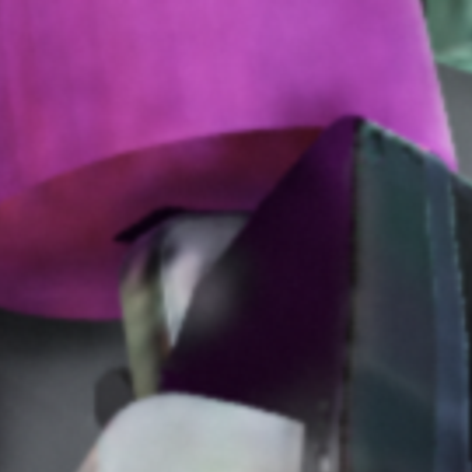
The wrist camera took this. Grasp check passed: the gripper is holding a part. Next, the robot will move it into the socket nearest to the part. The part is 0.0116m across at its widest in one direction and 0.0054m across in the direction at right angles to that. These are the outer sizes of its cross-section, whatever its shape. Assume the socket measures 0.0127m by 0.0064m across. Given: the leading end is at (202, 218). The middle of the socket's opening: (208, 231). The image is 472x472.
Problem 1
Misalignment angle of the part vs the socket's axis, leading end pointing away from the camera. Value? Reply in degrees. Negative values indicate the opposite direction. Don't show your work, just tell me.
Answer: -6
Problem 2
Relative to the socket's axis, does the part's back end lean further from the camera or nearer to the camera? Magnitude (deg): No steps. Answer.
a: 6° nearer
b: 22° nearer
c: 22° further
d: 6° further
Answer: d
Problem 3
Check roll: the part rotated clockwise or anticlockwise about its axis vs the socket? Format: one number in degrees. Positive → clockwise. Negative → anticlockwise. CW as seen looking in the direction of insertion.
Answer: -10
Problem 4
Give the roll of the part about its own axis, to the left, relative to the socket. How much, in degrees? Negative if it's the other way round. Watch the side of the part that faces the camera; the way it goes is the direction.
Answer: 10
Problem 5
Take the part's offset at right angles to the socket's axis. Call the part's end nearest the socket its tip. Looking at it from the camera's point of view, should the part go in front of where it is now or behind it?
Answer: behind
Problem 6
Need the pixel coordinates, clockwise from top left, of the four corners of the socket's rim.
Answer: (106, 241), (162, 205), (307, 222), (251, 255)
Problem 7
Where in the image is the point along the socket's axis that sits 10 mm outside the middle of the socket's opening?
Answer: (231, 369)
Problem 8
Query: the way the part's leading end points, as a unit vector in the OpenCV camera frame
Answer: [-0.20, -0.92, 0.33]
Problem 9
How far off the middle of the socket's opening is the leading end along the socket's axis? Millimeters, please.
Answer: 1.2 mm
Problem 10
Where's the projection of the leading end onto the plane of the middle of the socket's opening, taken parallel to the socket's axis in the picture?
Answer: (199, 202)
